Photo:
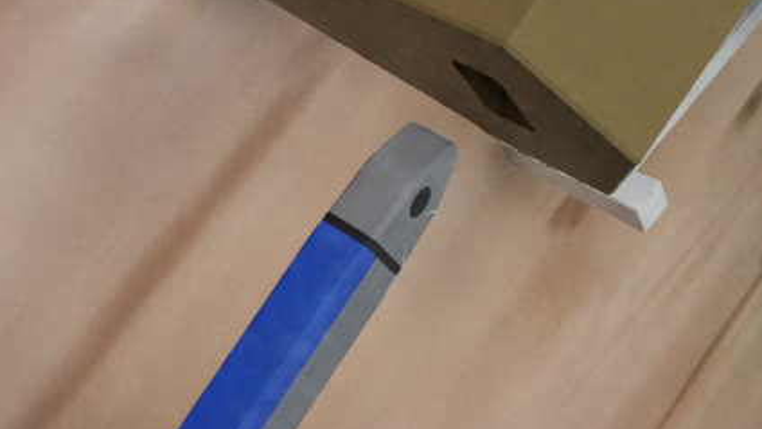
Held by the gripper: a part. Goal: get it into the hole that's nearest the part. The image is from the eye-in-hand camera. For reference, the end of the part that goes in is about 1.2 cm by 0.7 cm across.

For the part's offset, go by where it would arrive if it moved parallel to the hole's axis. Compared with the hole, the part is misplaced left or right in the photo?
Left
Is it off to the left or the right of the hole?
left
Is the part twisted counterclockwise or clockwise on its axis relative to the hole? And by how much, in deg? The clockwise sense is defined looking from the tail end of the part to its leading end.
11.8 degrees clockwise
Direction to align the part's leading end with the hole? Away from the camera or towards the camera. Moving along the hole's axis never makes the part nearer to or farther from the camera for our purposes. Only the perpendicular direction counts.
Towards
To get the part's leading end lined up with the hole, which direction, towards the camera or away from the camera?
Towards
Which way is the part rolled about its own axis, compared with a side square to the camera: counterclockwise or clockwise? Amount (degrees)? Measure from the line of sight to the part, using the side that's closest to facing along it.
25.1 degrees counterclockwise
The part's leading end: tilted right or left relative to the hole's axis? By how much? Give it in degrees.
1.8 degrees left
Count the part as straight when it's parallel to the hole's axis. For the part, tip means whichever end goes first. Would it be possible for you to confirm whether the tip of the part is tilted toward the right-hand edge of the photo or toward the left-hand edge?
It is tilted toward the left-hand edge.
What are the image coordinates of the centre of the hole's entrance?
[493, 96]
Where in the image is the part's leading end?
[436, 134]
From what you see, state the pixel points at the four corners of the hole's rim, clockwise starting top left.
[446, 56], [497, 80], [538, 134], [489, 110]
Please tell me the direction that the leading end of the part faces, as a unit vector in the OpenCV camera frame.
[0.56, -0.81, 0.16]
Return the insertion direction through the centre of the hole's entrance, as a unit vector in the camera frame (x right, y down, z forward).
[0.59, -0.80, 0.13]
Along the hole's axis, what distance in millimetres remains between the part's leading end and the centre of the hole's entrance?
7 mm
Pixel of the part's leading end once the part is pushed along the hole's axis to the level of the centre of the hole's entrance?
[471, 86]
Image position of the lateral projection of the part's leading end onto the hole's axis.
[457, 145]
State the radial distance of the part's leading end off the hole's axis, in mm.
4
